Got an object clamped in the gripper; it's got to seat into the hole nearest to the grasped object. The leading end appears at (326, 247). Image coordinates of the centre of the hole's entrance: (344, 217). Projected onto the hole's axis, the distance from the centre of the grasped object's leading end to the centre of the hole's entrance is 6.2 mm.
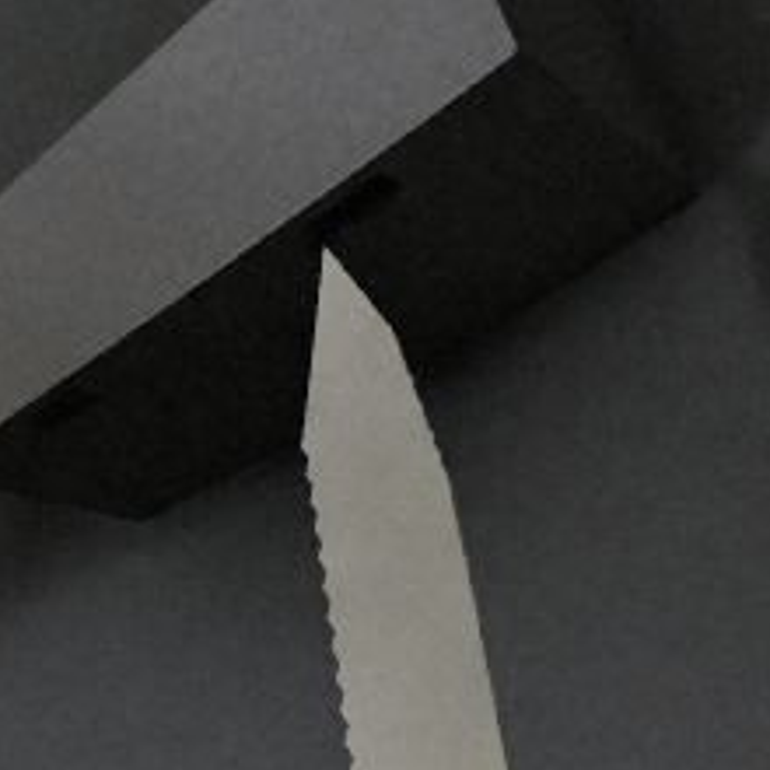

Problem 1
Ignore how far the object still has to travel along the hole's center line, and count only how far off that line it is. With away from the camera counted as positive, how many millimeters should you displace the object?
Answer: 4 mm
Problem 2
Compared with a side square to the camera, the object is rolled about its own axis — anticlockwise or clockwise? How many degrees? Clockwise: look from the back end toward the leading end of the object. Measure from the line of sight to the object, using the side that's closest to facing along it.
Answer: Anticlockwise, 21.6 degrees
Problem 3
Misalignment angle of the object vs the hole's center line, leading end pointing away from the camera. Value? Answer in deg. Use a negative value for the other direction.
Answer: 3.8
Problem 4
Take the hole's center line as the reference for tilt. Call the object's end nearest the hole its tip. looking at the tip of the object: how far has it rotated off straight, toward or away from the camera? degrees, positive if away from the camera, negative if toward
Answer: +3.8°
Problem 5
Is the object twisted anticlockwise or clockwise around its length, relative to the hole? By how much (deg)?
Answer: Clockwise, 14.6 degrees
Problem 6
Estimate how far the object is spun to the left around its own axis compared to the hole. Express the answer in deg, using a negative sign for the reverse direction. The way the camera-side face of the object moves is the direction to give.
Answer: -14.6
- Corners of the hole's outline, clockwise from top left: (278, 245), (380, 172), (411, 189), (310, 259)
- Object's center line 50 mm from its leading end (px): (400, 641)
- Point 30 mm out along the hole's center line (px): (396, 428)
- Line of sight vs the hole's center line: 55.7 degrees
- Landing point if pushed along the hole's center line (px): (317, 207)
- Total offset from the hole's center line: 5 mm
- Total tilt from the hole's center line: 4.1 degrees
